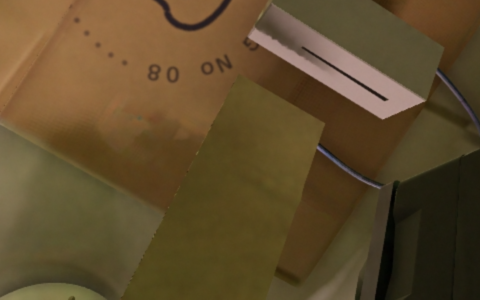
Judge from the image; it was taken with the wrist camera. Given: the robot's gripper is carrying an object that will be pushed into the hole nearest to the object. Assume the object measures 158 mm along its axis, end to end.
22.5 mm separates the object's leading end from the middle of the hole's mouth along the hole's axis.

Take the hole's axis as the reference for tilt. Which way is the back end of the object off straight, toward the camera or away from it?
Toward the camera, by 15°.

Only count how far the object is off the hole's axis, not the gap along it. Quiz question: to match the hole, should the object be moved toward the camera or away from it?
Toward it

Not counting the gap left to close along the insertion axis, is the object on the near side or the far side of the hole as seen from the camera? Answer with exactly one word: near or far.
far

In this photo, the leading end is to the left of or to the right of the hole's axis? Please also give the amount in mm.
Left, 21 mm

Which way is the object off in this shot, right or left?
It's off to the left.
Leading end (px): (282, 99)
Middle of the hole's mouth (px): (344, 74)
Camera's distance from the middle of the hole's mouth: 22.1 cm
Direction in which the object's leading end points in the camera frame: [0.28, -0.68, 0.68]
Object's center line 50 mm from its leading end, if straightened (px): (229, 203)
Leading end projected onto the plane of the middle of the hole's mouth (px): (302, 59)
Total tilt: 16 deg
